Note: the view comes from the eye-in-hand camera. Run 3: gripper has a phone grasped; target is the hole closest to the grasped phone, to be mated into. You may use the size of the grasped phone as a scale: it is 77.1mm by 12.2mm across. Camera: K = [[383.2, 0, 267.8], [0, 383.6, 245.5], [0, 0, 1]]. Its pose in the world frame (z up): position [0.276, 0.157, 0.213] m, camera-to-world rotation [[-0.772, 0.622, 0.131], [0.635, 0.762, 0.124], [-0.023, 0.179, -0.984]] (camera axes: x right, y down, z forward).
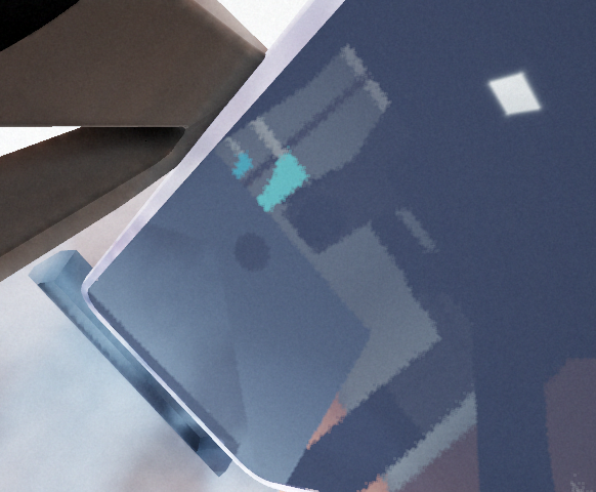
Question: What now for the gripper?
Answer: Tilt the phone's back end 4 deg up in the image and 6 deg farther from the camera, pivoting on its leading end. Move the phone 8 mm up in the image and 6 mm closer to the camera. Then guide it straight in.

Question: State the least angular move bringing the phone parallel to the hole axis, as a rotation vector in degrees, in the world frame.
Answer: [1, -7, 1]

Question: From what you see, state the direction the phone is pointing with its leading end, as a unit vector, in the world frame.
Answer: [0.75, -0.02, -0.66]

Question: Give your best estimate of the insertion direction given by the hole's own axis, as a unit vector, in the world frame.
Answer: [0.82, 0.00, -0.57]
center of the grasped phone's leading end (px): (181, 378)
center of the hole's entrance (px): (145, 361)
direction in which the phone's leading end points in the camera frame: [-0.57, 0.33, 0.75]
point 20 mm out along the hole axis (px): (177, 345)
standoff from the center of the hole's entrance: 4 mm
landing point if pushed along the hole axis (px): (175, 380)
